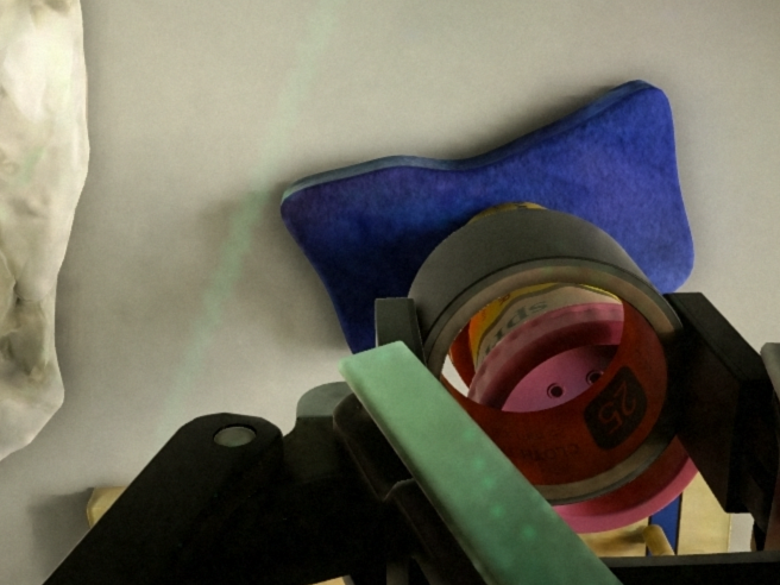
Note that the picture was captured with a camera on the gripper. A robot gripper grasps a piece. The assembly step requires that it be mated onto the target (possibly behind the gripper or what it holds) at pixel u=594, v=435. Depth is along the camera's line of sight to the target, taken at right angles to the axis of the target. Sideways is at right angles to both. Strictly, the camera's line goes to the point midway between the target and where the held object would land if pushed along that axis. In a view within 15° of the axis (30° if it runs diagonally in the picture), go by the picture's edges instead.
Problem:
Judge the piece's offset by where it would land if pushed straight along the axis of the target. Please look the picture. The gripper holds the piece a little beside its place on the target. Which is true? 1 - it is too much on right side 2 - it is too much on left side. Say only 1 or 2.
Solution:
2

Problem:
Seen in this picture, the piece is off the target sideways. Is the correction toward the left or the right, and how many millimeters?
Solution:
Toward the right, 3.3 mm

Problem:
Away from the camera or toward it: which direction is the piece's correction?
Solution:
Away from the camera.

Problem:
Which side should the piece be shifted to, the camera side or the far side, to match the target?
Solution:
The far side, 30.4 mm.

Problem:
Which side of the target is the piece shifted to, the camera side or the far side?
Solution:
The camera side, 30.4 mm.
